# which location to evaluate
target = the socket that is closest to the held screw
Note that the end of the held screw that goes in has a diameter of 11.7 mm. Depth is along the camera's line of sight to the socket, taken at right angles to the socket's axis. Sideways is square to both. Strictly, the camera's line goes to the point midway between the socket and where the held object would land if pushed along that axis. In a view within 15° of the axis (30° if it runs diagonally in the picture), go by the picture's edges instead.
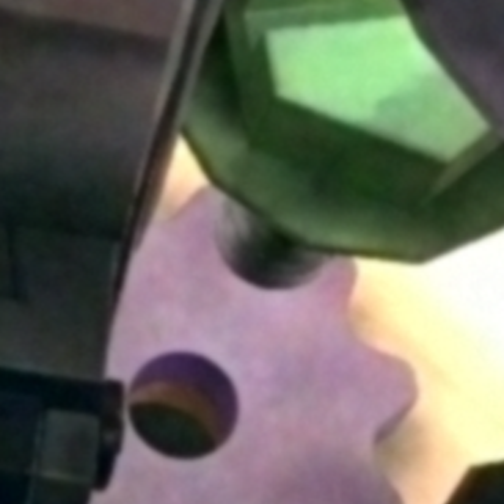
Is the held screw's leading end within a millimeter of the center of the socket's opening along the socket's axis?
no
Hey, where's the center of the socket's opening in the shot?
[183, 404]
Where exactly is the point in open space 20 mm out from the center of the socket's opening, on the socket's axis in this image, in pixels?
[220, 332]
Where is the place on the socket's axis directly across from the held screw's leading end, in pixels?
[251, 272]
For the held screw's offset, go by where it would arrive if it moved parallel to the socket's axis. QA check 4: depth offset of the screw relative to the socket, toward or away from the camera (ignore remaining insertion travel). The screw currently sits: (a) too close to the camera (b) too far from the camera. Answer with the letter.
b
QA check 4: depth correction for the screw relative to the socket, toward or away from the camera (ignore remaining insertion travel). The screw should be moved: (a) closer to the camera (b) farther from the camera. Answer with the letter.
a
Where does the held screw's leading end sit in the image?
[267, 236]
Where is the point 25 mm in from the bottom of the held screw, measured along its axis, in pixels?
[318, 144]
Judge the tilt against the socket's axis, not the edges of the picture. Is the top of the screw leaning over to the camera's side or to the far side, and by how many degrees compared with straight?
To the camera's side, 6.3 degrees.
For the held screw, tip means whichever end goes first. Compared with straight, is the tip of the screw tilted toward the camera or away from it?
The tip is tilted 6.3° away from the camera.
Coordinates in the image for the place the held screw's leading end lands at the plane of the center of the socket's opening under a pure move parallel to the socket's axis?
[197, 370]
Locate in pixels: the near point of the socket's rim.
[158, 452]
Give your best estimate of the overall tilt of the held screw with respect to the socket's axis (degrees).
6.3
